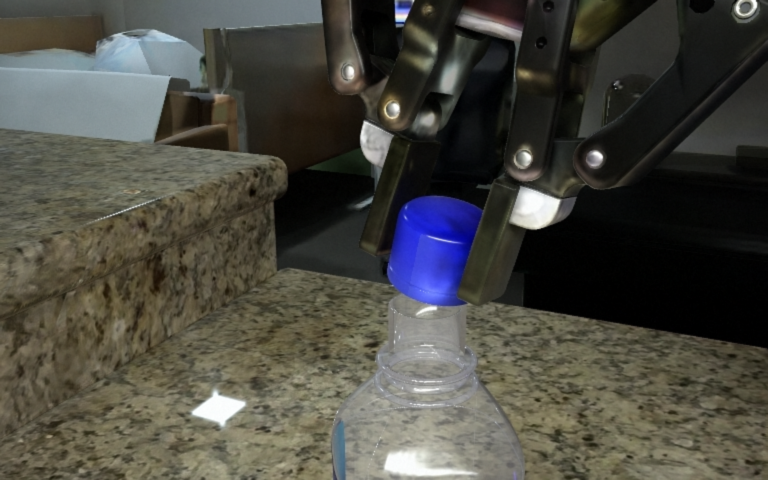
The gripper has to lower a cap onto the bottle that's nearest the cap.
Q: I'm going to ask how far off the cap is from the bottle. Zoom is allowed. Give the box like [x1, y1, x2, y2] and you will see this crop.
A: [330, 160, 530, 360]
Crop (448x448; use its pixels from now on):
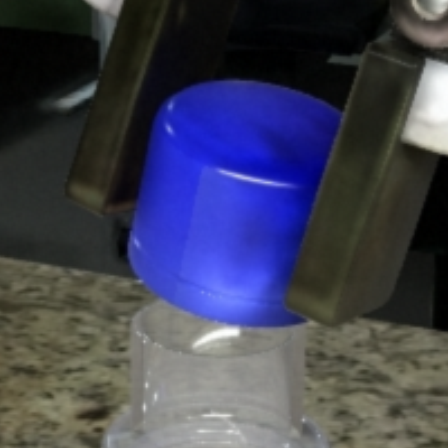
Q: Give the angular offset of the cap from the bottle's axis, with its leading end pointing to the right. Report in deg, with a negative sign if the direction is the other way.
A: -9
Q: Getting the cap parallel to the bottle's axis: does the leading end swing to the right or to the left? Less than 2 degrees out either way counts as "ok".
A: Right
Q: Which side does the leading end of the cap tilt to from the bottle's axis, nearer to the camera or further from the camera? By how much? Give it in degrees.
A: 10 degrees further
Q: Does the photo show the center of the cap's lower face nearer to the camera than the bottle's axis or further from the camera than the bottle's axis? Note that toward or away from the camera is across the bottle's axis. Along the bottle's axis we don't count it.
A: Nearer
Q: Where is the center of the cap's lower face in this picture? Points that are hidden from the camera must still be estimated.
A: (234, 267)
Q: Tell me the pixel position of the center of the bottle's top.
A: (218, 324)
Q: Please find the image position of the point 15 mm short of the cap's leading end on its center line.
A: (254, 175)
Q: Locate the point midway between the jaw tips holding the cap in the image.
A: (225, 252)
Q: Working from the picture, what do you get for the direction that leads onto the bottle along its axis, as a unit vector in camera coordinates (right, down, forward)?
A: [0.00, 0.95, 0.31]
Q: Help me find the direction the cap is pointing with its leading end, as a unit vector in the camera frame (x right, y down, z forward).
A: [-0.15, 0.87, 0.48]
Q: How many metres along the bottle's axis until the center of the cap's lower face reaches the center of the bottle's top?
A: 0.0095 m
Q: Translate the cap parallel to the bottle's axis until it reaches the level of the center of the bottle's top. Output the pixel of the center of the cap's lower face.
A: (233, 329)
